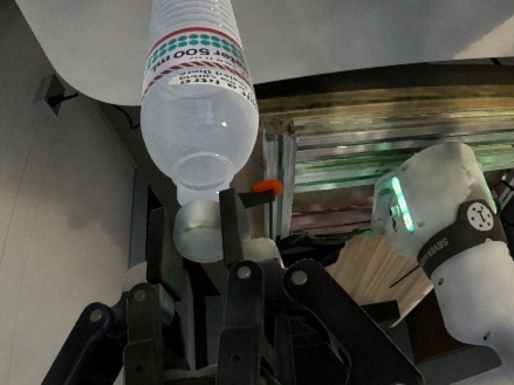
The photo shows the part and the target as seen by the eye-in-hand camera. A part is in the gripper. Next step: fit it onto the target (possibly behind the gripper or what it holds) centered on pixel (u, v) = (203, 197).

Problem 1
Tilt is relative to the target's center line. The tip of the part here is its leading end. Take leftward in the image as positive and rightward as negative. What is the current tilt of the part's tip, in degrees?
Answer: -4°
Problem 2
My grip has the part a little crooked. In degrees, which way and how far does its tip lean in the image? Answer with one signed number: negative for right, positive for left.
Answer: -4°
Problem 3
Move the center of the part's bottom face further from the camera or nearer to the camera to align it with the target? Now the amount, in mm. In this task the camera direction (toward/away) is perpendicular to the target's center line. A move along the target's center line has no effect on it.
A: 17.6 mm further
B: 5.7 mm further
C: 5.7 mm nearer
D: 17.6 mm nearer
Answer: C
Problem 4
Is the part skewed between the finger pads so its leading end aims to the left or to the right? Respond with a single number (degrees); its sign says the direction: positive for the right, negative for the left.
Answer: 1
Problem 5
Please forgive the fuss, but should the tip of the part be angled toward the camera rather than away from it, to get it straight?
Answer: Yes
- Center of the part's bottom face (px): (205, 221)
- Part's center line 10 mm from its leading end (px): (204, 238)
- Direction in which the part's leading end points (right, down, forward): [0.06, -0.67, 0.74]
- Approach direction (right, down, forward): [-0.02, -0.81, 0.58]
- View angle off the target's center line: 55°
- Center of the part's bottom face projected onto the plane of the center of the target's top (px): (204, 204)
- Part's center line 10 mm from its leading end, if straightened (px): (206, 241)
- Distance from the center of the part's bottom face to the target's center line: 5.7 mm
